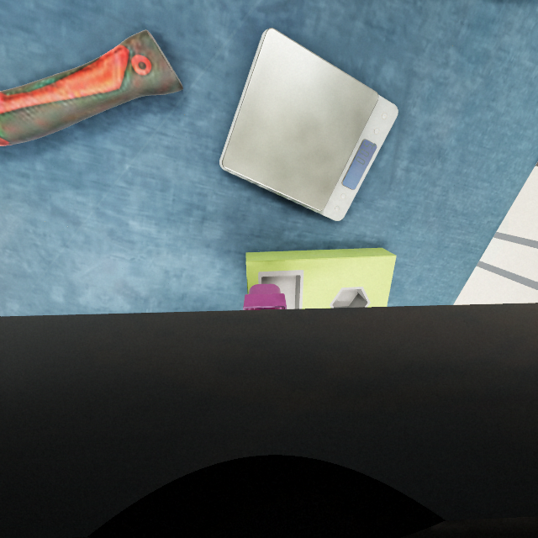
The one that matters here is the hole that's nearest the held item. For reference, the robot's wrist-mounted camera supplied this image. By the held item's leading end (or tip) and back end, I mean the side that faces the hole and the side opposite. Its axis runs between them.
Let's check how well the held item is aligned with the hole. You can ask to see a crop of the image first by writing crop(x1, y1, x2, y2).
crop(220, 240, 360, 380)
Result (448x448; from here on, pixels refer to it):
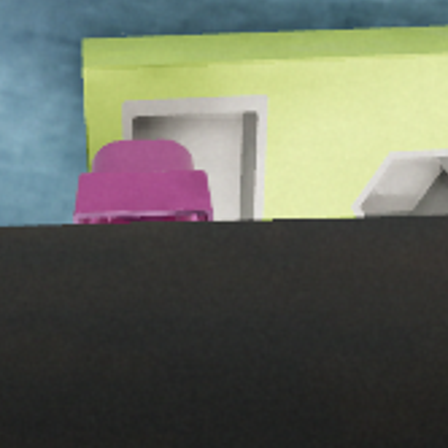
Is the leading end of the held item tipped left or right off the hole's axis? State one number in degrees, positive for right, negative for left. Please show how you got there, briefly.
Leading end at (144, 232)
10 mm back along its center line: (144, 253)
If it were straight, that would be at (147, 251)
The difference has a component of 2.6 px left
At about 3.7 px/mm, that's 2.6 / 3.7 = 0.7 mm
Its back end leans asin(0.7 / 10) = 4° that way, so its leading end points right
Answer: +4
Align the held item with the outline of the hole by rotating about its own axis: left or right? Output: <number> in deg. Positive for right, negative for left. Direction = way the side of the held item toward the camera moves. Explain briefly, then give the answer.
Across its leading end, its midline runs from (95, 233) to (193, 231)
Matched to the hole, that would run from (95, 233) to (193, 231)
So it's rolled about 0°
Answer: 0
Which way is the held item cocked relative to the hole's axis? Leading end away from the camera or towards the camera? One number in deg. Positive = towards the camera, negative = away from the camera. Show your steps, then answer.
If it were straight, the held item would be seen about 32° from end-on
It's seen about 34° from end-on
Its back end leans 34 - 32 = 2° away from the camera, so its leading end points towards the camera
Answer: +2
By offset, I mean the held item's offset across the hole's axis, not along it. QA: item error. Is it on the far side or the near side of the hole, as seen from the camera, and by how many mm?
Near side, 9.0 mm
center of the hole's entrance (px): (194, 215)
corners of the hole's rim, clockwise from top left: (131, 116), (258, 111), (250, 303), (136, 311)
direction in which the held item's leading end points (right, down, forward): [-0.03, -0.40, 0.91]
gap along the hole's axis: 18.1 mm
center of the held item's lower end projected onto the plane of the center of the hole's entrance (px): (139, 200)
